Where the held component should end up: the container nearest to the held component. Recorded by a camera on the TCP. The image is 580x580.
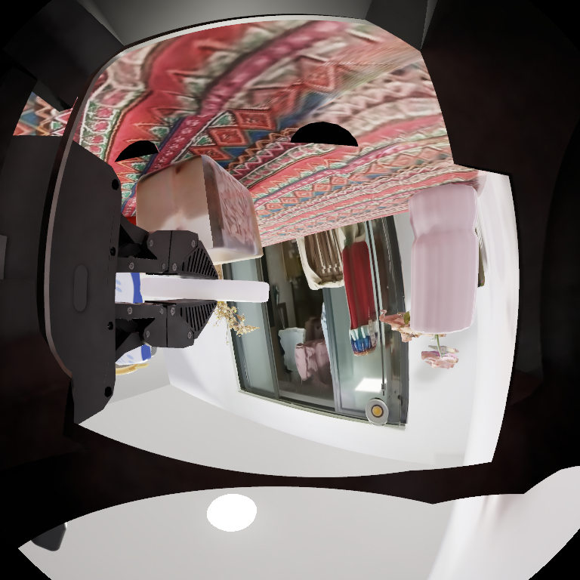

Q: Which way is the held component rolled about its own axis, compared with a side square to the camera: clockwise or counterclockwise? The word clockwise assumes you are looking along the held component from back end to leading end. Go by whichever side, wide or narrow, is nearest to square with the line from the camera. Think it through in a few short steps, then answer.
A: Across its leading end, its midline runs from (168, 281) to (252, 283)
Square to the camera, that would run from (166, 280) to (251, 284)
So it's rolled about 12° counterclockwise
Answer: counterclockwise

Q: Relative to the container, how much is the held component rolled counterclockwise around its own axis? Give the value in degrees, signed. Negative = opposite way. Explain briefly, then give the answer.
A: Across its leading end, its midline runs from (168, 281) to (252, 283)
Matched to the container, that would run from (174, 282) to (249, 283)
So it's rolled about 17° clockwise
Answer: -17

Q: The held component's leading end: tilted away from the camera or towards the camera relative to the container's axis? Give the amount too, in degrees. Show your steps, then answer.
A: If it were straight, the held component would be seen about 88° from end-on
It's seen about 87° from end-on
Its back end leans 88 - 87 = 1° towards the camera, so its leading end points away from the camera
Answer: away, 1 degree

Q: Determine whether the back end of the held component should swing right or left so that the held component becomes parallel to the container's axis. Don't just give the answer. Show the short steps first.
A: Leading end at (209, 282)
10 mm back along its center line: (208, 291)
If it were straight, that would be at (210, 291)
The difference has a component of 1.4 px left
At about 0.87 px/mm, that's 1.4 / 0.87 = 1.6 mm
Its back end leans asin(1.6 / 10) = 9° that way, so its leading end points right
Answer: right

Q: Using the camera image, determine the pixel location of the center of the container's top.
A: (208, 259)

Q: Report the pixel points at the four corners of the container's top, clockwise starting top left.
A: (135, 264), (217, 245), (265, 256), (204, 267)

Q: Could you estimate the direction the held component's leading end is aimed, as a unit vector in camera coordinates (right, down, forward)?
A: [0.03, -1.00, 0.03]

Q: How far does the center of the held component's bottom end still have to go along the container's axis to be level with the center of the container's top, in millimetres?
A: 29.2 mm

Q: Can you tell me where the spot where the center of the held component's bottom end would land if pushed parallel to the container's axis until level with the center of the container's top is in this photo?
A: (206, 257)
